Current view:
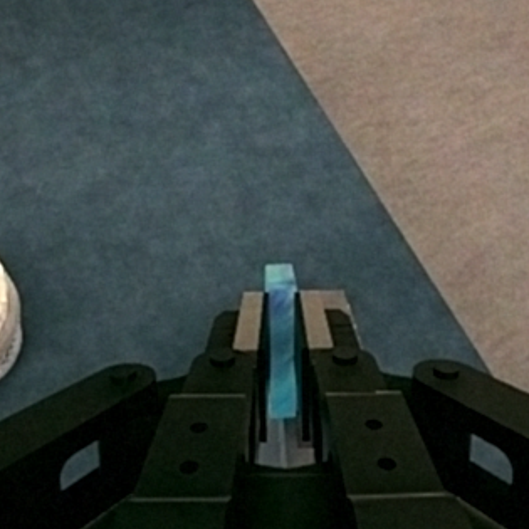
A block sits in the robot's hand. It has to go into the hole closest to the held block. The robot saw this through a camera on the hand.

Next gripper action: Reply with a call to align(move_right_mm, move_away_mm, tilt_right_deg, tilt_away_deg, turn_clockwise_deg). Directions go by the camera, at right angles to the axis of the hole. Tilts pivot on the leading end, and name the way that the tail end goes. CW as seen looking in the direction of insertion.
align(8.9, -6.3, 0, 0, 1)

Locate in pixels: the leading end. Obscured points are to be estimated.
[280, 402]

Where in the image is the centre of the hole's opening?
[311, 428]

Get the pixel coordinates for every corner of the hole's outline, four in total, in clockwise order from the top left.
[293, 410], [323, 409], [330, 447], [297, 449]

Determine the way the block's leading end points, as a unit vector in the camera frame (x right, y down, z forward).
[0.00, 0.91, 0.41]

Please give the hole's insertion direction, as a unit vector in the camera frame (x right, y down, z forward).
[0.01, 0.91, 0.41]

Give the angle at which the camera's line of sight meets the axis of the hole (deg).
49 degrees

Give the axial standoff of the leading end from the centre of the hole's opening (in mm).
4 mm

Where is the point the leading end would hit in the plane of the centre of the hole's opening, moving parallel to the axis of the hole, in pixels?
[281, 413]

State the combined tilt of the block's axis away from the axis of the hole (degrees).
1 degree

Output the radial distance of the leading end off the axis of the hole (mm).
11 mm
